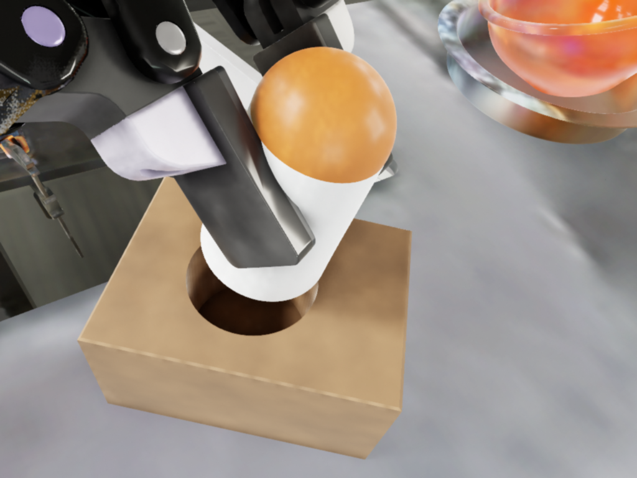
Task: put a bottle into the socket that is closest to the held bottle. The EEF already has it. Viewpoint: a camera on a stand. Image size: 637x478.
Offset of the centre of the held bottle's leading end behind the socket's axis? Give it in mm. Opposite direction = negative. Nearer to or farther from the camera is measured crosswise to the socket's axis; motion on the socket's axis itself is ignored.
6

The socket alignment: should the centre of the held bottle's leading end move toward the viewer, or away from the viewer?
toward

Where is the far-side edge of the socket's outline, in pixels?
[258, 226]

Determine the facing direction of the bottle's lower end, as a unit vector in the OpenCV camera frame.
[-0.33, 0.52, 0.79]

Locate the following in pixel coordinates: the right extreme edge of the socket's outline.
[318, 281]

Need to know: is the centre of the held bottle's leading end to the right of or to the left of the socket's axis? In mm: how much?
right, 2 mm

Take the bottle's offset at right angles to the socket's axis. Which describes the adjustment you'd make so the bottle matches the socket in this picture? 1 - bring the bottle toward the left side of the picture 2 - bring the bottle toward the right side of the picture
1

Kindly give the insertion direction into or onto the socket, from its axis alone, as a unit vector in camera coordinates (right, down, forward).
[-0.14, 0.62, 0.77]

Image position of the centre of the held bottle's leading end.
[265, 244]

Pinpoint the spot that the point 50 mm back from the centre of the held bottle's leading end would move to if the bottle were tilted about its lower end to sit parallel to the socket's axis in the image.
[281, 85]

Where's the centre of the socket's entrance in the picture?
[253, 276]

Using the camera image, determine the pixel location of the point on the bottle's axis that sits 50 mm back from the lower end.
[329, 110]

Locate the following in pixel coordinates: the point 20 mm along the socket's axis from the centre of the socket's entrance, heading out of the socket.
[257, 230]

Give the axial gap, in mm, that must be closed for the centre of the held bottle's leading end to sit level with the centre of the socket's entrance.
8 mm

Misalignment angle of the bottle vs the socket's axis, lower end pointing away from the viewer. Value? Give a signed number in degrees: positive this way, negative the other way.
5.2

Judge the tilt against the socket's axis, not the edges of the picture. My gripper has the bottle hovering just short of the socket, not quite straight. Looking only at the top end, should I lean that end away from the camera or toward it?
Away from the camera.

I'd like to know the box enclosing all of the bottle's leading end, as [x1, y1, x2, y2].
[200, 192, 325, 302]
